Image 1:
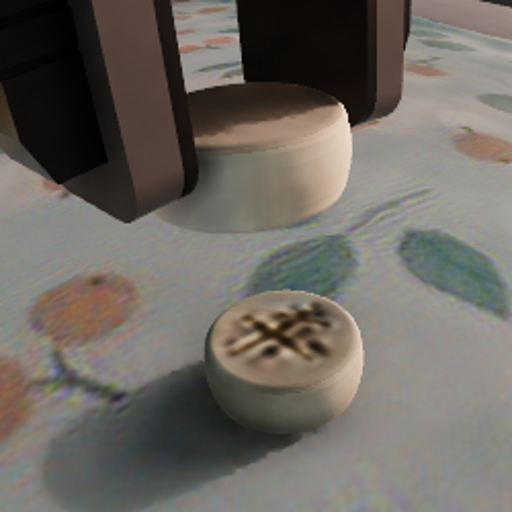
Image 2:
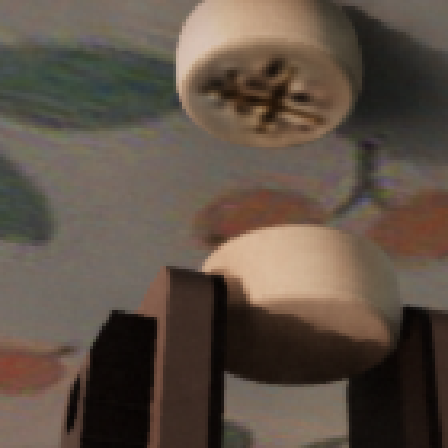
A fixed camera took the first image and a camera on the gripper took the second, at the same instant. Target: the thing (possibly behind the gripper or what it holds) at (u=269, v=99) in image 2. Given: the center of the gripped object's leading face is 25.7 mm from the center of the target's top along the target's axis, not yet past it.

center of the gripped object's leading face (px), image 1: [245, 186]
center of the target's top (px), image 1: [282, 333]
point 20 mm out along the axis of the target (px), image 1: [274, 217]
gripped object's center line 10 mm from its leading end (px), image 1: [237, 109]
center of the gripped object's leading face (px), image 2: [297, 273]
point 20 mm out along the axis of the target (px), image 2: [269, 226]
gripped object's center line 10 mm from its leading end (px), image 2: [299, 345]
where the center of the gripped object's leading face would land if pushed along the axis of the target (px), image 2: [295, 107]
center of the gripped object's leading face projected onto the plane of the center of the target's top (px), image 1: [261, 344]
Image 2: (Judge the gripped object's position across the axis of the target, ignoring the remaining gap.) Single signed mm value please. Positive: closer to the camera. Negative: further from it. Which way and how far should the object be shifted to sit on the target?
1.7
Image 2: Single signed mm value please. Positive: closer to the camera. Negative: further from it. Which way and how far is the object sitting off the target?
-1.7
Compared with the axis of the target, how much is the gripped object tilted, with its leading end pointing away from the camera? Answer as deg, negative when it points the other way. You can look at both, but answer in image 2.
1
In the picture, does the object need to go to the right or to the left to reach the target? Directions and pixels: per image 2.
It needs to go to the left.
